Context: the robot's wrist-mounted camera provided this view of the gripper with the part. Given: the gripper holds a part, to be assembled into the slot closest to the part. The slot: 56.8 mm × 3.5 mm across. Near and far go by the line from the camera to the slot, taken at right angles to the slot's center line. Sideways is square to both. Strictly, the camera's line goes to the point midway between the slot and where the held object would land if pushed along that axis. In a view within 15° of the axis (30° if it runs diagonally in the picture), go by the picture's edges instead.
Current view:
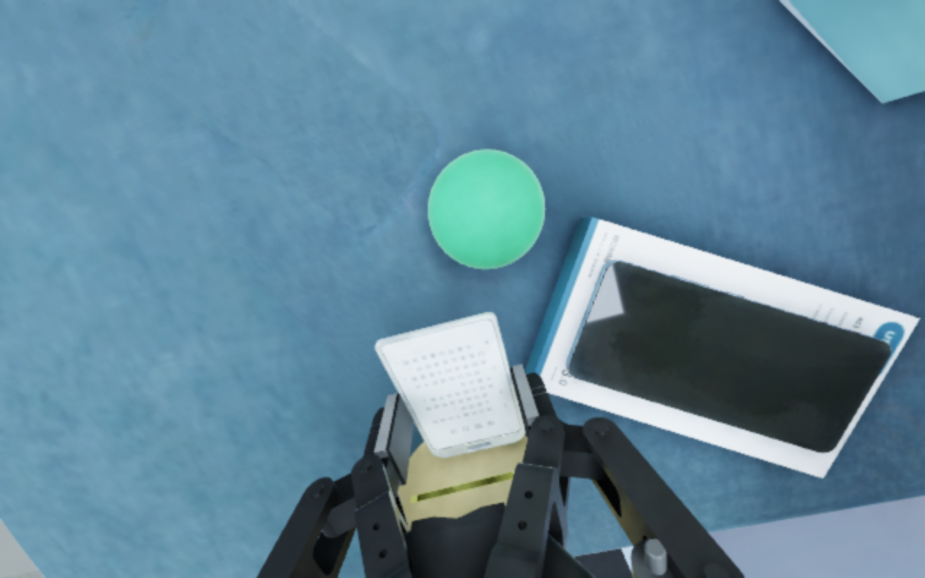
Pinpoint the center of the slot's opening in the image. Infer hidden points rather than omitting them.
(465, 486)

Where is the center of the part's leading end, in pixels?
(480, 448)

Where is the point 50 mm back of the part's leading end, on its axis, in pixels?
(458, 393)

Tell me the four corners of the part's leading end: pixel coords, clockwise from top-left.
(442, 454), (518, 437), (519, 441), (442, 459)

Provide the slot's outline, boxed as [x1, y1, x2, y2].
[417, 471, 516, 501]

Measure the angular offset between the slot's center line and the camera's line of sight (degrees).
33 degrees

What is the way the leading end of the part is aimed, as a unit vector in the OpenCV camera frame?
[0.25, 0.81, 0.54]

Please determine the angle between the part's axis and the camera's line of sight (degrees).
33 degrees

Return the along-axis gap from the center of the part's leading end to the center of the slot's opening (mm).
2.3 mm

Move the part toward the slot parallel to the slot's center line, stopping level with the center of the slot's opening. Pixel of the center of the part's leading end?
(481, 450)

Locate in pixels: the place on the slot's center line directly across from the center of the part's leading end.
(464, 484)

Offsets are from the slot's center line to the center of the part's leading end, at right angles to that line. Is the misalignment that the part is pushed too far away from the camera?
Yes

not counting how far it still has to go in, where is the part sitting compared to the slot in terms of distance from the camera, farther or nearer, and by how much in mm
farther, 13.1 mm

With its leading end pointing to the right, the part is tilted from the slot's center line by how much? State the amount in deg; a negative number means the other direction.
-3

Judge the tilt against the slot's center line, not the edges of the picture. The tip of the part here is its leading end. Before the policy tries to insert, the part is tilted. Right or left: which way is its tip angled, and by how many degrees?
Left, 3 degrees

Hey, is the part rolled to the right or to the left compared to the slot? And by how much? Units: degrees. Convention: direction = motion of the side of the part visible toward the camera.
Right, 1 degree

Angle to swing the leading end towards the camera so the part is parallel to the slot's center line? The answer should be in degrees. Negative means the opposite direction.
3

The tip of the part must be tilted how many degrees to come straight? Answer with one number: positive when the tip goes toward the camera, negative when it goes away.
+3°

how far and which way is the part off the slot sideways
17.5 mm right

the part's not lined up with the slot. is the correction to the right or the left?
to the left
